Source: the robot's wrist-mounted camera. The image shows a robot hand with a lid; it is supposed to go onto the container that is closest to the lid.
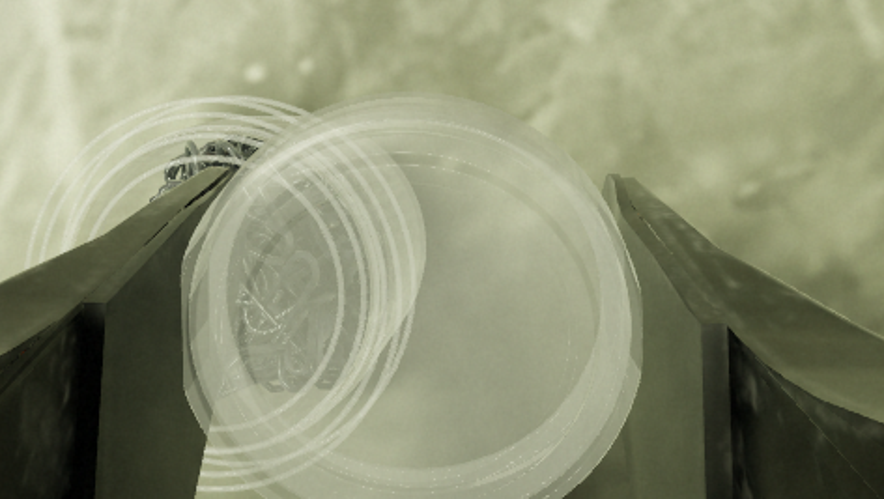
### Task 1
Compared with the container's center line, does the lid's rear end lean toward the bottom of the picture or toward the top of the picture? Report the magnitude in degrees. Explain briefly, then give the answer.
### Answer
Leading end at x=412, y=301
10 mm back along its center line: x=407, y=336
If it were straight, that would be at x=401, y=317
The difference has a component of 19.0 px toward the bottom of the picture
At about 8.0 px/mm, that's 19.0 / 8.0 = 2.4 mm
Its rear end leans asin(2.4 / 10) = 14° that way, so its leading end points toward the top of the picture
Answer: 14° down
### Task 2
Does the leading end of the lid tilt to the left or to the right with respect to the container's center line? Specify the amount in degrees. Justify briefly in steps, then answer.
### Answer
Leading end at x=412, y=301
10 mm back along its center line: x=407, y=336
If it were straight, that would be at x=401, y=317
The difference has a component of 5.9 px to the right
At about 7.89 px/mm, that's 5.9 / 7.89 = 0.7 mm
Its rear end leans asin(0.7 / 10) = 4° that way, so its leading end points to the left
Answer: 4° left
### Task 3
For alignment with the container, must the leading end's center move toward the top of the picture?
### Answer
no
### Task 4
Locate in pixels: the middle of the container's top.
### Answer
x=207, y=294
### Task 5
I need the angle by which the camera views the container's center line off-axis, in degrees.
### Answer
23
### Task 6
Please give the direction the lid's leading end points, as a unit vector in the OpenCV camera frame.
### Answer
[0.04, -0.22, 0.97]
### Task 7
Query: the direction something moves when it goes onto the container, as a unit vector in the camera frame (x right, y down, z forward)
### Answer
[0.12, 0.01, 0.99]
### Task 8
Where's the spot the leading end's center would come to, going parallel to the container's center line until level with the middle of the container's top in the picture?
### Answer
x=421, y=287
